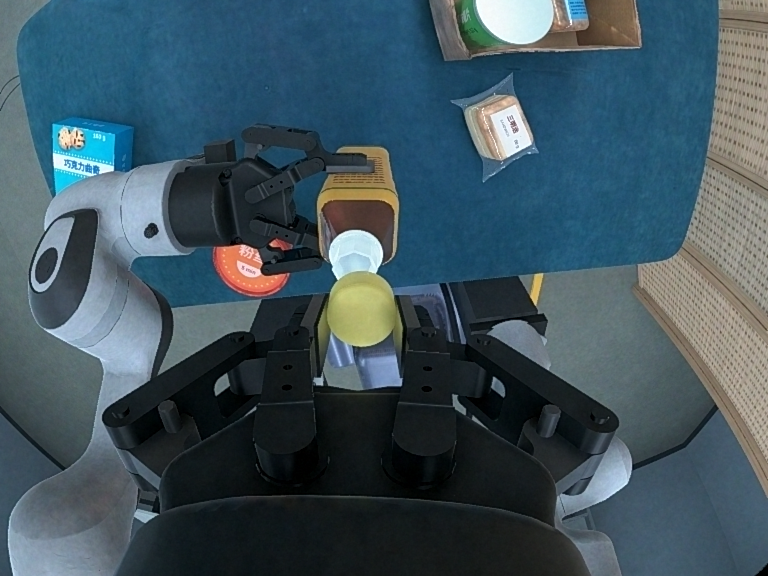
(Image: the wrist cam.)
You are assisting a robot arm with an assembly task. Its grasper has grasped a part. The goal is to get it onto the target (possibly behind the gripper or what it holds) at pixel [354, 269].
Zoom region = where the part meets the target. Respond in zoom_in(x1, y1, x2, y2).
zoom_in(300, 220, 440, 360)
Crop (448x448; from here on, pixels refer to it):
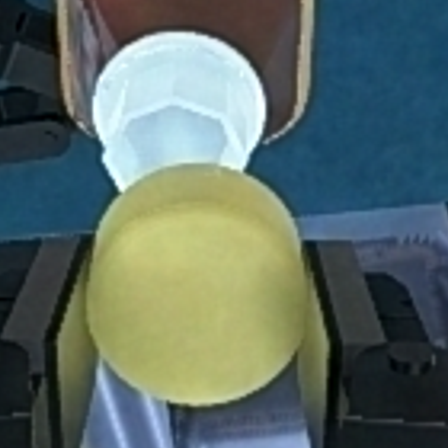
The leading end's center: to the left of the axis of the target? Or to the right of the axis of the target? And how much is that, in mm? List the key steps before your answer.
Leading end at (197, 261), target at (175, 159)
Gap along the axis ≈ 35.7 mm
Pushed straight on, it lands at (202, 136)
Its miss has a component of 25.2 px right
Scale that way ≈ 5.67 px/mm
Offset = 25.2 / 5.67 = 4.4 mm
Answer: 4.4 mm right
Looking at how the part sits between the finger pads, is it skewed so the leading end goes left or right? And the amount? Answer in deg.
1 deg left
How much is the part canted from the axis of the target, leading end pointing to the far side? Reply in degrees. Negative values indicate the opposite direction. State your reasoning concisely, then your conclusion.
If it were straight, the part would be seen about 38° from end-on
It's seen about 23° from end-on
Its tail end leans 38 - 23 = 15° to the near side, so its leading end points to the far side
Answer: 15
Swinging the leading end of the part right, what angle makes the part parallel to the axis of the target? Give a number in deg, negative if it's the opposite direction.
0
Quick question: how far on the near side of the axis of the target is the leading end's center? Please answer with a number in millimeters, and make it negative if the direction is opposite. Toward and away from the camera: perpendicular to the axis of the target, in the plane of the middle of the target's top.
5.0
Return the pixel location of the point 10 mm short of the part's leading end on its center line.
(197, 289)
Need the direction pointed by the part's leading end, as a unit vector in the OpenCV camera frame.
[-0.06, -0.36, 0.93]
